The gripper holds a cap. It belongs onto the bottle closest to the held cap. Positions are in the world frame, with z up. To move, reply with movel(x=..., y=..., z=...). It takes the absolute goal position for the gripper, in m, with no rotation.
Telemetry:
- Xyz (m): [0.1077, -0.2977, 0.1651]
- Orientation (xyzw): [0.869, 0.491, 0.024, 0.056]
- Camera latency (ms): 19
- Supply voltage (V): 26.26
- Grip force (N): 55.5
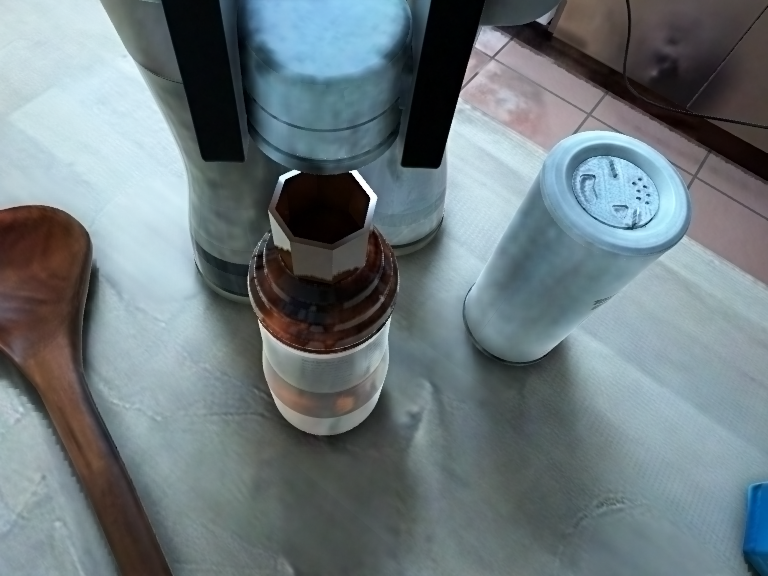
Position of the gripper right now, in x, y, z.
[0.1077, -0.2977, 0.1651]

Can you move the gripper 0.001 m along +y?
movel(x=0.1077, y=-0.2967, z=0.1651)
